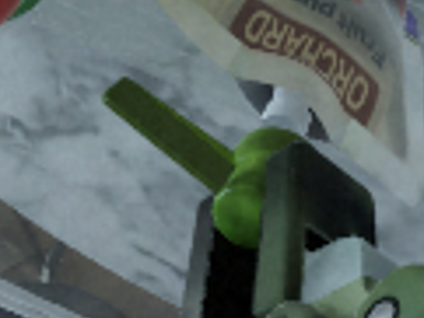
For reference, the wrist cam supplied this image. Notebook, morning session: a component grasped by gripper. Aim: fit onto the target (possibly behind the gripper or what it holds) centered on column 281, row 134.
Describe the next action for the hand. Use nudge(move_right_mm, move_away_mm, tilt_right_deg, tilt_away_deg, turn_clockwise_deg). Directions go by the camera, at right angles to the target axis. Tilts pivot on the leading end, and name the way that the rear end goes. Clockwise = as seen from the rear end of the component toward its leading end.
nudge(-2.0, 3.4, 8, 4, 0)

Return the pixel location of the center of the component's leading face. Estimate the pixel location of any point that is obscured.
[282, 164]

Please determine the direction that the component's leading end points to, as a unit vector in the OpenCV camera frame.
[0.33, -0.29, 0.90]

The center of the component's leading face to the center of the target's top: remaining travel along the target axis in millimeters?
14.3 mm

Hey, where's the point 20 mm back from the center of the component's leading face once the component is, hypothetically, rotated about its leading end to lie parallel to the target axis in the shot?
[261, 230]

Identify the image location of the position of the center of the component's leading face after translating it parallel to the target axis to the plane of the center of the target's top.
[294, 124]

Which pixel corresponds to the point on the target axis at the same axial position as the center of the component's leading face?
[267, 174]
